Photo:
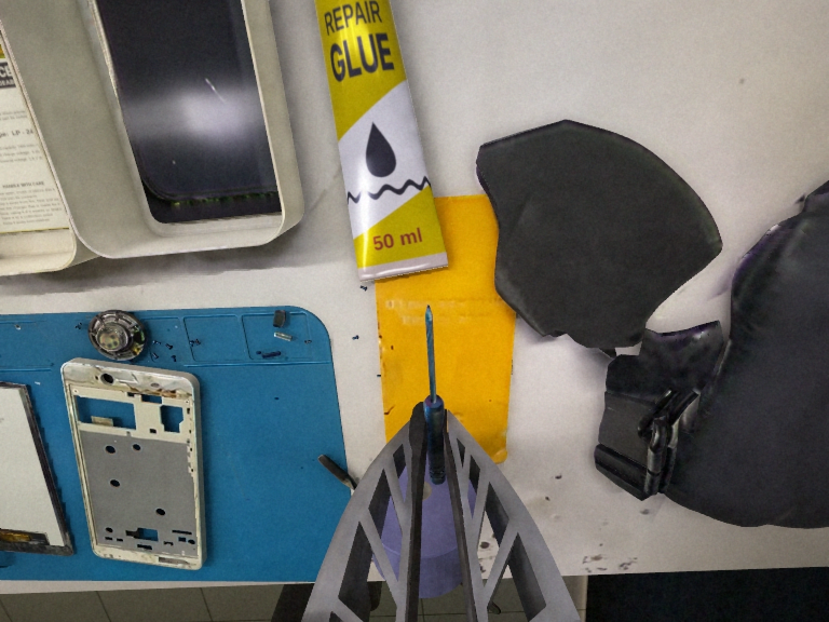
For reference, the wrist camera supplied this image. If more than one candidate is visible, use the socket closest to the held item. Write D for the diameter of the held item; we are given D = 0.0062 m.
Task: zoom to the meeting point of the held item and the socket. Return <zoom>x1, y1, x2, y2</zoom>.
<zoom>360, 420, 510, 570</zoom>
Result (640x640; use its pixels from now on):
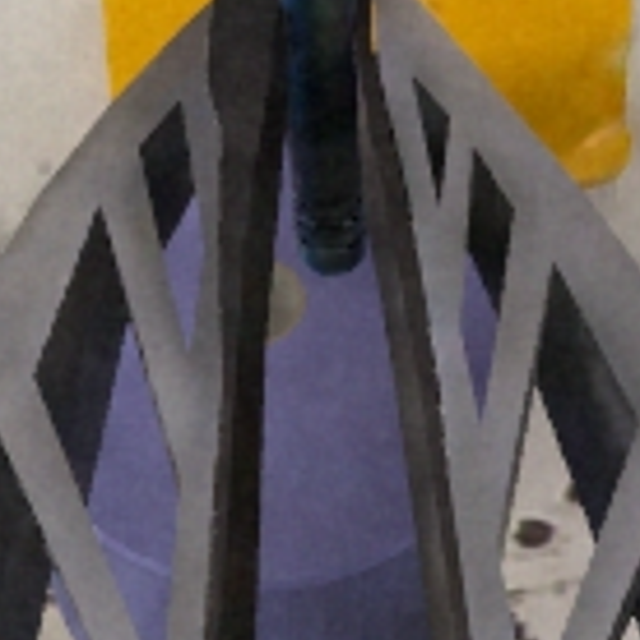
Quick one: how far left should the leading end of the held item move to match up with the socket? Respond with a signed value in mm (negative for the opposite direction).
7
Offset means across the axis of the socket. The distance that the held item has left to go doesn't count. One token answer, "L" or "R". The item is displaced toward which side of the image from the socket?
R
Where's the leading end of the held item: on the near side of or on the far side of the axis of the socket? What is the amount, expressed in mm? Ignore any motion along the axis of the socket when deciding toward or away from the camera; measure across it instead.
near side, 4 mm
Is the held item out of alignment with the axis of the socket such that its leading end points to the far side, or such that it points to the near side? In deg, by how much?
far side, 4°
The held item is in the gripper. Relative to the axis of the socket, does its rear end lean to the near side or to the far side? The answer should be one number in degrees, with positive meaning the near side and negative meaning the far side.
4
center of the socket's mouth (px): (258, 300)
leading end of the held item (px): (332, 243)
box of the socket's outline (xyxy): [219, 263, 298, 339]
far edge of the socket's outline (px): (257, 263)
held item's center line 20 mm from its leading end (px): (324, 117)
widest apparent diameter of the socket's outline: 80 px
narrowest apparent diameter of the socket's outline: 76 px
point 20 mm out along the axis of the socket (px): (249, 174)
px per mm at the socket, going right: 10.7
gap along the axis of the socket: 15 mm
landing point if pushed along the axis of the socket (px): (334, 339)
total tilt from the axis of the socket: 4°
